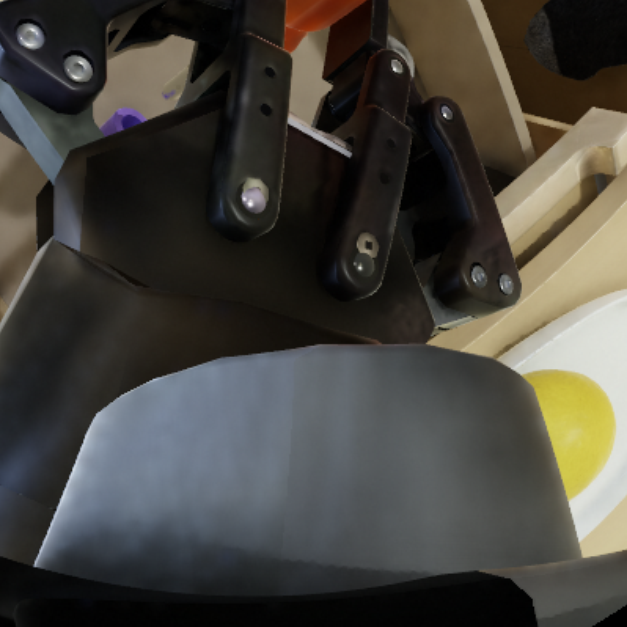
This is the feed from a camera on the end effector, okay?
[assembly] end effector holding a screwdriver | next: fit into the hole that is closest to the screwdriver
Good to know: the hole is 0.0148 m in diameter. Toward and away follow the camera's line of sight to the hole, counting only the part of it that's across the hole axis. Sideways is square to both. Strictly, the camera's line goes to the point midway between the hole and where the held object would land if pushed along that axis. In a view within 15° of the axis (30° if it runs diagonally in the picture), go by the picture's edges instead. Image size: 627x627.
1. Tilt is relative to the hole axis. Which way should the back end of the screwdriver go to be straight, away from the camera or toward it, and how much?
Away from the camera, 28 degrees.
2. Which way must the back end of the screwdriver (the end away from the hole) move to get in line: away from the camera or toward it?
Away from the camera
